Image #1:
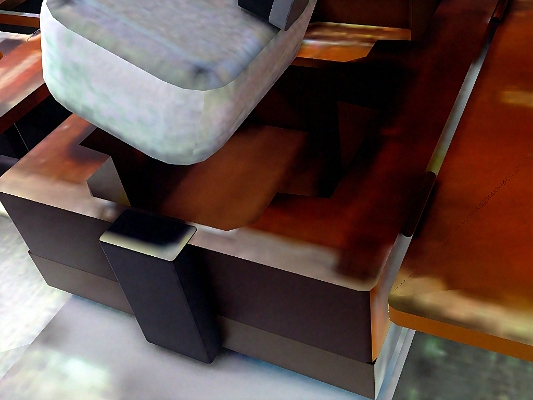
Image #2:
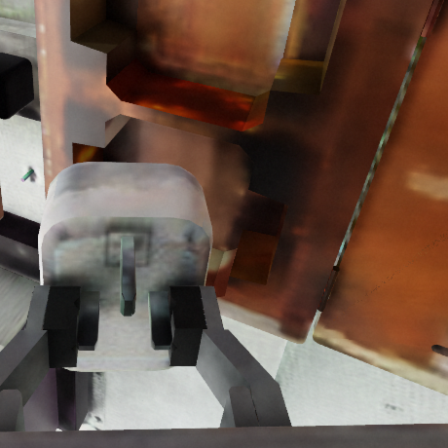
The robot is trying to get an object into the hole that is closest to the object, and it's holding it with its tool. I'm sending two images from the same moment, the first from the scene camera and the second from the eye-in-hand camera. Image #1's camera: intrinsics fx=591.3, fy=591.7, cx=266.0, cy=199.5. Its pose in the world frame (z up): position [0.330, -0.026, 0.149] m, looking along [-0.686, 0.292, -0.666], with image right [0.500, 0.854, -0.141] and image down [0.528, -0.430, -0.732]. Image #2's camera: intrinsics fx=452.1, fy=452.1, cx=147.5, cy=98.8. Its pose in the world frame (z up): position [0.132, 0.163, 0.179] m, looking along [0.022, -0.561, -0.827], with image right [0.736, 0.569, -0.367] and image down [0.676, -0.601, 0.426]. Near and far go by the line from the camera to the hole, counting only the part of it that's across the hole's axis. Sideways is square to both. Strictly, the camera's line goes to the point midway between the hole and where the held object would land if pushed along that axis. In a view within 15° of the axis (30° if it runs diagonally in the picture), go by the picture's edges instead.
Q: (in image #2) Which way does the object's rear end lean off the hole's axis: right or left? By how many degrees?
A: 23° right

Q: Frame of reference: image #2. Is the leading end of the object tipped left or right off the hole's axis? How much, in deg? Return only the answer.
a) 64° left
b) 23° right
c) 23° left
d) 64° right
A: c

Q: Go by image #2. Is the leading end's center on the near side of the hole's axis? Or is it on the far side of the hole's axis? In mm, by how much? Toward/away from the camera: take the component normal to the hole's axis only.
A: 4 mm to the far side

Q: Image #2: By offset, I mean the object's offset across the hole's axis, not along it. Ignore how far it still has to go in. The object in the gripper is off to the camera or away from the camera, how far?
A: Away from the camera, 4 mm.

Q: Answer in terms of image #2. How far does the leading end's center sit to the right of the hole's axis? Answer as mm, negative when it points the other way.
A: -10

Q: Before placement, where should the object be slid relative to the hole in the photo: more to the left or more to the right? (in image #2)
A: It should be slid more to the right.

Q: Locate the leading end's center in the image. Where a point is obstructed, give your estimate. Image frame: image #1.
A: [181, 68]

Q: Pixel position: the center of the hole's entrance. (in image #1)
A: [225, 127]

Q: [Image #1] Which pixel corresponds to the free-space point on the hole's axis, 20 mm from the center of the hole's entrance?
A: [213, 74]

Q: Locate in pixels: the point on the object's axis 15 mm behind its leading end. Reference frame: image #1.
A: [188, 29]

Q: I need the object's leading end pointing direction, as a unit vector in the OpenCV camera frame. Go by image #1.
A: [-0.25, 0.60, 0.76]

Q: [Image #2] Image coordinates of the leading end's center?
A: [123, 239]

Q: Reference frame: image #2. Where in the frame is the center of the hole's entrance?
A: [167, 212]

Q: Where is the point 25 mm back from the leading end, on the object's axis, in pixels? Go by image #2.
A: [123, 292]

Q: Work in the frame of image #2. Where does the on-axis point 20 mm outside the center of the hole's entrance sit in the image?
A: [150, 244]

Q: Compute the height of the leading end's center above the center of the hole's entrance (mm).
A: 21

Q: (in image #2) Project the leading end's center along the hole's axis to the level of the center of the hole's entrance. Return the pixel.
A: [143, 205]

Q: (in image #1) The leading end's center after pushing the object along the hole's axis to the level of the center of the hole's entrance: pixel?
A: [196, 123]

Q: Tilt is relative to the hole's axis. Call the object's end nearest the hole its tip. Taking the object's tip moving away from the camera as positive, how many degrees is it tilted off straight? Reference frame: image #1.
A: 15°

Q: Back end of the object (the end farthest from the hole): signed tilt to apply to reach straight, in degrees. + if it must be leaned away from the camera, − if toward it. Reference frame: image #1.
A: 15°
